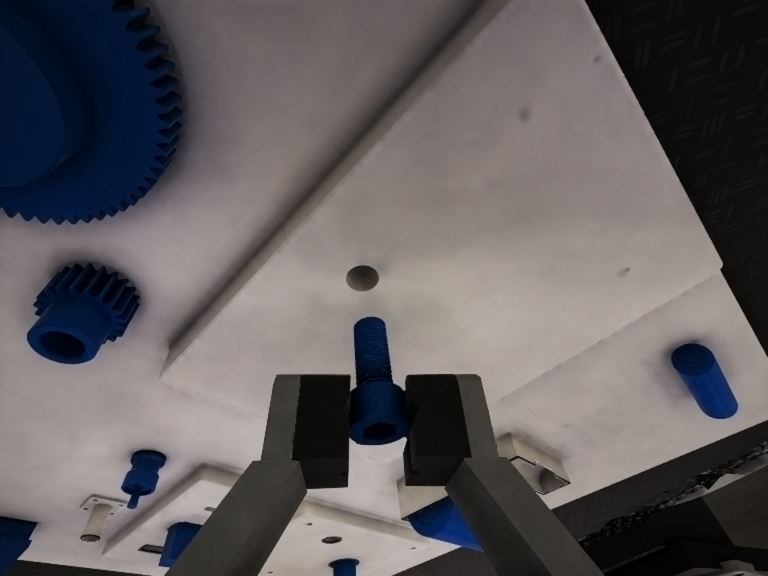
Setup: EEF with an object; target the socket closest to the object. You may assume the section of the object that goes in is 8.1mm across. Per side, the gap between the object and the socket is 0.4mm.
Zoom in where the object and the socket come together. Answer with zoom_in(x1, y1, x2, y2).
zoom_in(280, 230, 540, 490)
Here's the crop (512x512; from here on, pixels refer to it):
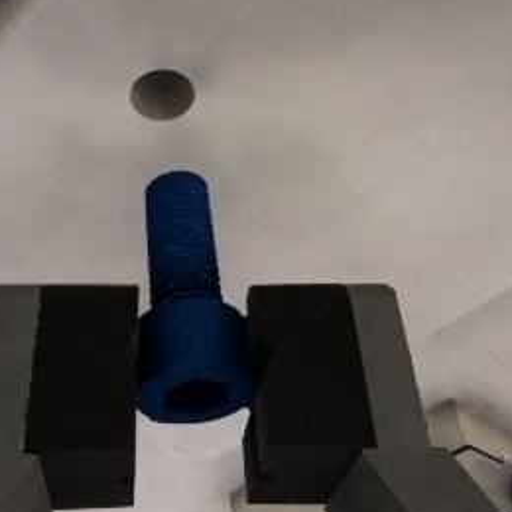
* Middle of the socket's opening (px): [162, 96]
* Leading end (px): [176, 190]
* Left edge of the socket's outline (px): [130, 99]
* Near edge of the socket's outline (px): [160, 70]
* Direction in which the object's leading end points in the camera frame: [-0.10, -0.68, 0.72]
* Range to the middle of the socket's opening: 10.9 cm
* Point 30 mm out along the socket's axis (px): [177, 264]
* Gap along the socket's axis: 15 mm
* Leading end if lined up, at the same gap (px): [169, 173]
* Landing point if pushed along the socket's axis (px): [168, 113]
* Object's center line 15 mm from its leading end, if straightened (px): [185, 285]
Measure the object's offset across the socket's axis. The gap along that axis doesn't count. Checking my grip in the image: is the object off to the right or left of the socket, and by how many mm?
Right, 1 mm
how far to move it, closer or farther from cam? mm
closer, 3 mm
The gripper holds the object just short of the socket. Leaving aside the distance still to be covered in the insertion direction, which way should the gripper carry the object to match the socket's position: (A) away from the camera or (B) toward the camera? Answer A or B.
B
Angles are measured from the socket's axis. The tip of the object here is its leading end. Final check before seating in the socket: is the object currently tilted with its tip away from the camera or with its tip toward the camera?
It is tilted with its tip 3° toward the camera.
